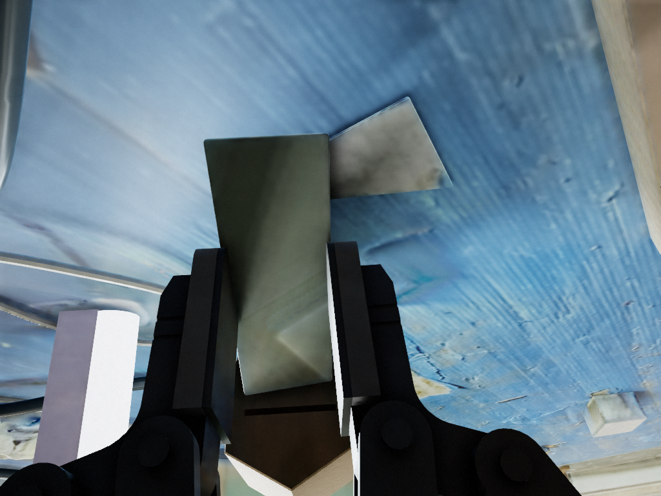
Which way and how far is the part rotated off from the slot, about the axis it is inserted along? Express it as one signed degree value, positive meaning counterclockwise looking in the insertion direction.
+7°

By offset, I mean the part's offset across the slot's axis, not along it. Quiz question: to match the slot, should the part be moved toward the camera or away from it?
Toward it

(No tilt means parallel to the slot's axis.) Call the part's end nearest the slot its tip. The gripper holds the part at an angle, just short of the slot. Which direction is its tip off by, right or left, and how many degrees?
Left, 6 degrees

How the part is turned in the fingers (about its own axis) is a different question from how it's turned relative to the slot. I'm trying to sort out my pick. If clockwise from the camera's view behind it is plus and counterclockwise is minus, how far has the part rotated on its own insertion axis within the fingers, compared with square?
-6°

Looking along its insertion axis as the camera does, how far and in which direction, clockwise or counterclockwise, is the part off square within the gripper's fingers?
It's 6° counterclockwise off square in the fingers.

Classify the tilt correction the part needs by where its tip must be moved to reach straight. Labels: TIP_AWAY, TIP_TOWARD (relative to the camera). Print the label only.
TIP_AWAY

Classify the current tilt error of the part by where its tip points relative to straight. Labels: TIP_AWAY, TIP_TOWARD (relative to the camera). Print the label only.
TIP_TOWARD

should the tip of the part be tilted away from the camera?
yes
